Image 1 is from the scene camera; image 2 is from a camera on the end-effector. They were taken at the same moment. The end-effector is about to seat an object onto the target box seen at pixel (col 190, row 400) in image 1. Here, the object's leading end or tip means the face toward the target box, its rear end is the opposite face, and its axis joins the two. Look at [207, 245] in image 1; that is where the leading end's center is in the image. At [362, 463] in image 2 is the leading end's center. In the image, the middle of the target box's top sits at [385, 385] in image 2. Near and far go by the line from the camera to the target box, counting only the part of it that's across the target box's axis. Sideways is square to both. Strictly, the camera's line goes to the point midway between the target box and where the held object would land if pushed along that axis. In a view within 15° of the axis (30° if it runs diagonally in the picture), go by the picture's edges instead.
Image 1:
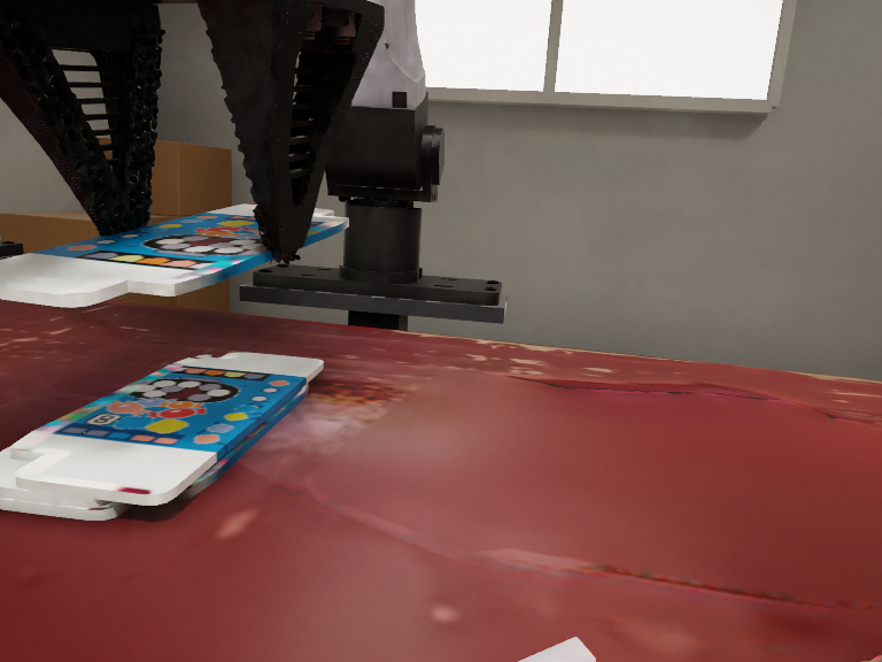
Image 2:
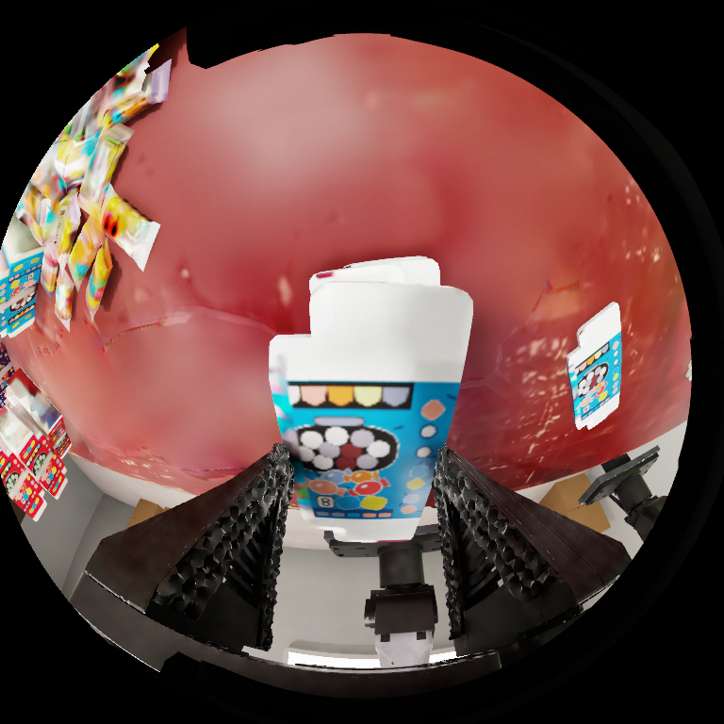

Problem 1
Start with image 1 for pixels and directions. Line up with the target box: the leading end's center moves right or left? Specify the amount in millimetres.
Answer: 7 mm left
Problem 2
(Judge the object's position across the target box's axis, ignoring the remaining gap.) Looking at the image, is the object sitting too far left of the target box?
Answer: No
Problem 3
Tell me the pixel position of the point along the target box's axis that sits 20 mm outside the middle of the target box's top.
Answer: [188, 346]
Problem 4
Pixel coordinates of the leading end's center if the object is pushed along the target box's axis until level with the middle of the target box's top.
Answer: [210, 409]
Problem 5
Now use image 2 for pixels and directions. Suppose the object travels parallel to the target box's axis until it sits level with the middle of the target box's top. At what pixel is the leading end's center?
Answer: [363, 377]
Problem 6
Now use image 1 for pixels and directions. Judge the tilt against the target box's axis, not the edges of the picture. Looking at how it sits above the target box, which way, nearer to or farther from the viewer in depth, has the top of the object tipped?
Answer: Toward the viewer
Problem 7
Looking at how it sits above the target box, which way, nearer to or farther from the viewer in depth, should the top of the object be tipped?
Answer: Away from the viewer
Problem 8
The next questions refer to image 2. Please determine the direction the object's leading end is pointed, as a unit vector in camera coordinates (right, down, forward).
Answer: [0.01, -0.43, 0.90]
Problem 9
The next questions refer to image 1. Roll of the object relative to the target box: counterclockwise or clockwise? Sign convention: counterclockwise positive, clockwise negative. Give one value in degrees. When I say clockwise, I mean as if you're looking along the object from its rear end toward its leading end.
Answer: -9
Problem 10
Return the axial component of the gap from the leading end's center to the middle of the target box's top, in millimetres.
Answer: 57
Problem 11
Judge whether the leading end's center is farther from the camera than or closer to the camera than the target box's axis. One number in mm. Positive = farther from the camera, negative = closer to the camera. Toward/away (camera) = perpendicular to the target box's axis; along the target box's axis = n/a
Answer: -12
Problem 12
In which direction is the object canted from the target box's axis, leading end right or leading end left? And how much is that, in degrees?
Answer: 4° right
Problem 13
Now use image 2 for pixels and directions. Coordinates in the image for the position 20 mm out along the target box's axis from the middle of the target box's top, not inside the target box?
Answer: [387, 409]
